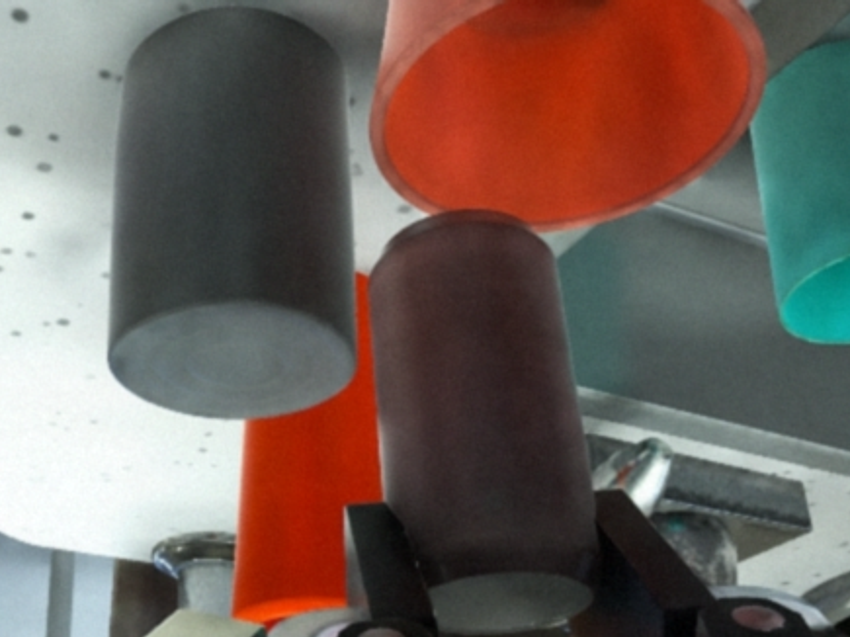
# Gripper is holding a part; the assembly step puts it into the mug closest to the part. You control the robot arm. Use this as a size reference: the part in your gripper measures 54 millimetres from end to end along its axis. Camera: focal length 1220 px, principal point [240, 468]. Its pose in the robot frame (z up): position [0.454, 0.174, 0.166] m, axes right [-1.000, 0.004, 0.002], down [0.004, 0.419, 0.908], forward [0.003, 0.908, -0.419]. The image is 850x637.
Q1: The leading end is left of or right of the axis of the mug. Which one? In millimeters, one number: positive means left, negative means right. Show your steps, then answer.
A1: Leading end at [458, 259], mug at [562, 121]
Gap along the axis ≈ 21.8 mm
Pushed straight in, it lands at [447, 141]
Its miss has a component of 116.2 px left
Scale that way ≈ 6.72 px/mm
Offset = 116.2 / 6.72 = 17.3 mm
Final answer: 17.3
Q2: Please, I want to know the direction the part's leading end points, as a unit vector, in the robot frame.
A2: [0.01, 0.03, -1.00]
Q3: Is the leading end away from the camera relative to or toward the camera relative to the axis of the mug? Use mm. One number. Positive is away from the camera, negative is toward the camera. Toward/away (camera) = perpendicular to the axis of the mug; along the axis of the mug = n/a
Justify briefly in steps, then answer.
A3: Leading end at [458, 259], mug at [562, 121]
Gap along the axis ≈ 21.8 mm
Pushed straight in, it lands at [447, 141]
Its miss has a component of 0.4 px away from the camera
Scale that way ≈ 4.23 px/mm
Offset = 0.4 / 4.23 = 0.1 mm
Final answer: 0.1
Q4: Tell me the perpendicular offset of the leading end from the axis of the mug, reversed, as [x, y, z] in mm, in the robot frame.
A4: [-16.7, -4.6, 0.0]
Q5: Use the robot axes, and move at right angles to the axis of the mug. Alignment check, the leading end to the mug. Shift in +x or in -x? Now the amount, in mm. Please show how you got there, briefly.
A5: Move right ≈ 17.3 mm, along [-0.97, -0.26, 0.00]
Move away from the camera ≈ -0.1 mm, along [-0.26, 0.97, 0.00]
x: 17.3 × -0.97 + -0.1 × -0.26 = -16.8 mm
Final answer: -x, 16.8 mm
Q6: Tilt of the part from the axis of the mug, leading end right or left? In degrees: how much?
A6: Left, 1 degree
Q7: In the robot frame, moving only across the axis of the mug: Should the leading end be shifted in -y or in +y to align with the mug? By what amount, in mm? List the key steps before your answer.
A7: Move right ≈ 17.3 mm, along [-0.97, -0.26, 0.00]
Move away from the camera ≈ -0.1 mm, along [-0.26, 0.97, 0.00]
y: 17.3 × -0.26 + -0.1 × 0.97 = -4.6 mm
Final answer: -y, 4.6 mm
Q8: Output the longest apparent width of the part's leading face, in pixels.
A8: 171 px
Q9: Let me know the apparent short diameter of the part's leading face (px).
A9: 98 px
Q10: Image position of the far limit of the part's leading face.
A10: [467, 304]
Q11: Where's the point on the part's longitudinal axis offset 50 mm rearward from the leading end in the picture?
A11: [495, 575]
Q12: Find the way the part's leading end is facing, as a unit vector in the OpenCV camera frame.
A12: [-0.02, -0.90, 0.44]
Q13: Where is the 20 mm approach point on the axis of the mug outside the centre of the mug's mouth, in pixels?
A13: [577, 229]
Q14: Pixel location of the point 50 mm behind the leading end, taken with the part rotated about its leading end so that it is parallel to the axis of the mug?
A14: [488, 579]
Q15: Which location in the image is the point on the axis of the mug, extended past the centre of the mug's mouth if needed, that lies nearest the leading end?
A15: [579, 240]
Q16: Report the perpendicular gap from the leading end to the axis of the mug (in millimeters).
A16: 17.3 mm
